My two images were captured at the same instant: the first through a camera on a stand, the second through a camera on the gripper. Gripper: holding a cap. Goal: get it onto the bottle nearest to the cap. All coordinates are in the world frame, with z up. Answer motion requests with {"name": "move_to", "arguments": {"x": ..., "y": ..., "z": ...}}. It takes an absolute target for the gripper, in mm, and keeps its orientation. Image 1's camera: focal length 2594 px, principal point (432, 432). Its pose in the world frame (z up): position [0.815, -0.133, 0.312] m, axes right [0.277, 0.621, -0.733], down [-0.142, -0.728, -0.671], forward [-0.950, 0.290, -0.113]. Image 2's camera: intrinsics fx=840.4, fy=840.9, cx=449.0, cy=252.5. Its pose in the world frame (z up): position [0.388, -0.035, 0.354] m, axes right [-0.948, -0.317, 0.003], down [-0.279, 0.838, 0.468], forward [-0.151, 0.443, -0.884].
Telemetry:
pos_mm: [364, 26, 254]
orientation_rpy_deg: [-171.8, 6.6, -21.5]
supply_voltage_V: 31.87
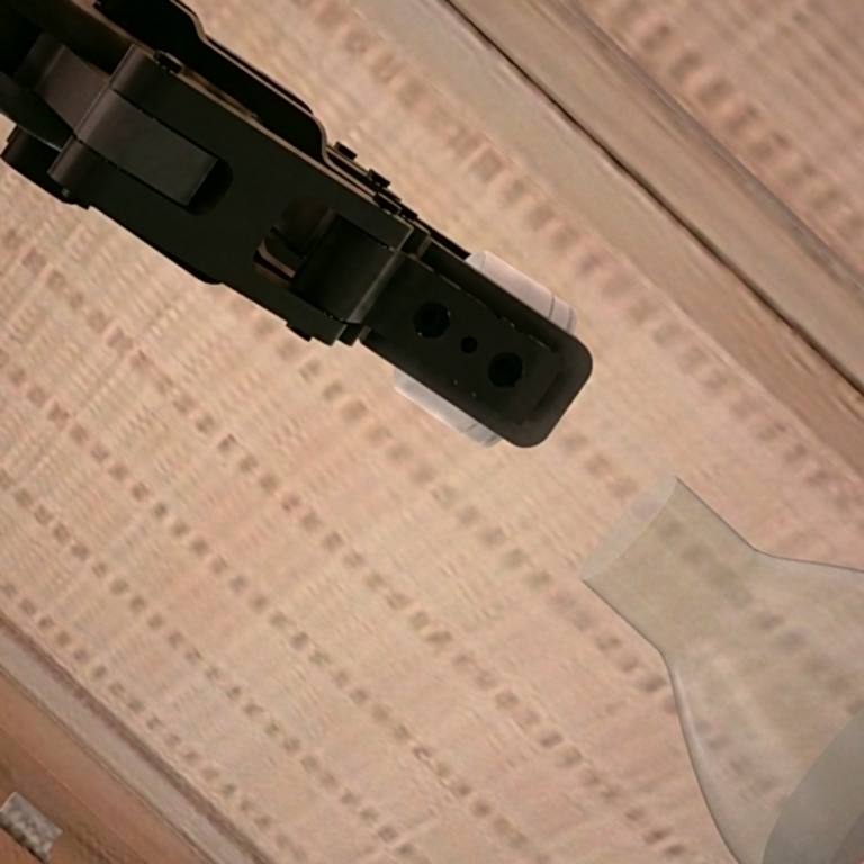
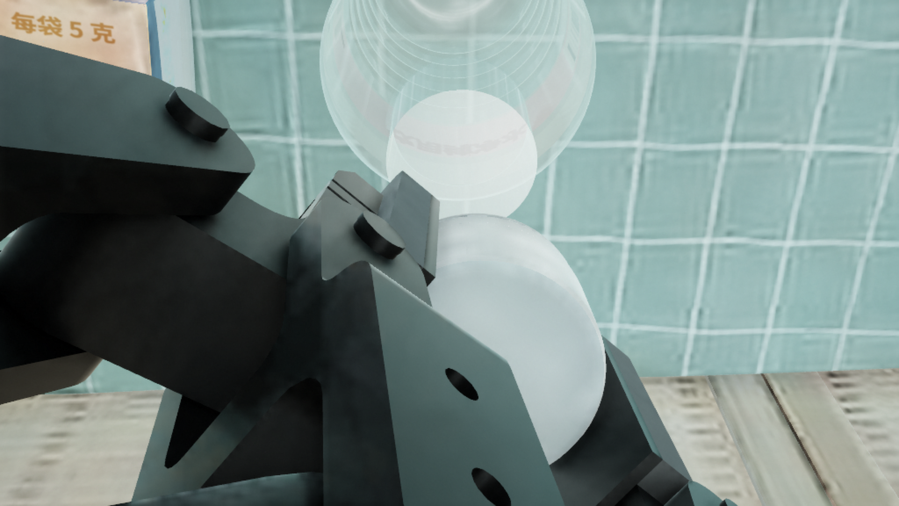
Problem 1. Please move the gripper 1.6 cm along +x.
{"name": "move_to", "arguments": {"x": 380, "y": 26, "z": 254}}
